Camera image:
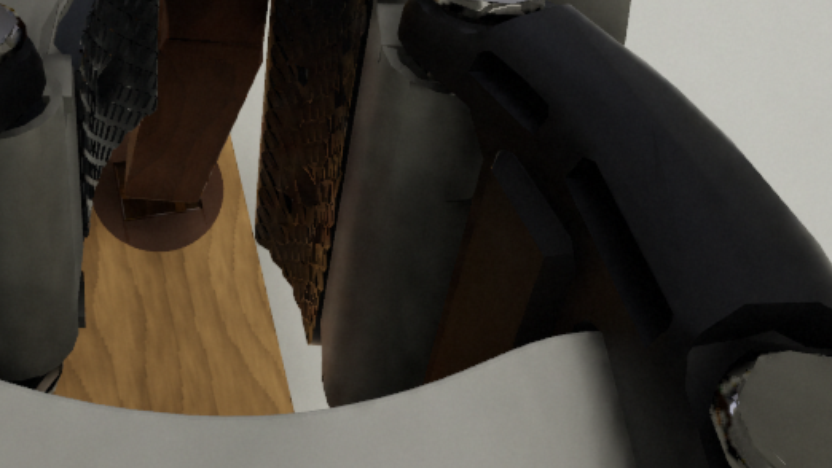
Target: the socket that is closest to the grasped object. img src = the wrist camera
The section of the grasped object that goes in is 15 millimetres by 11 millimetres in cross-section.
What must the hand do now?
Twist the grasped object 14 degrees anticlockwise, as seen from its top. Then guide it straight in.
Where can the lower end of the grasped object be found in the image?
[160, 180]
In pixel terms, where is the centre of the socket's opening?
[158, 186]
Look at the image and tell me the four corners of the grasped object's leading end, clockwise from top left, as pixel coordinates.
[129, 156], [194, 162], [192, 205], [125, 200]
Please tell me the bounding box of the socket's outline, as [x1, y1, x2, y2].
[115, 154, 200, 218]
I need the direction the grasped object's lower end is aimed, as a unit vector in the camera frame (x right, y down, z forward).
[-0.22, 0.45, 0.87]
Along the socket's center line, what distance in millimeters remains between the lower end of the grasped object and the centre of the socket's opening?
3.4 mm
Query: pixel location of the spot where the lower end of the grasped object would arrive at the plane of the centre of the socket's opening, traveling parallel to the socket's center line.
[158, 186]
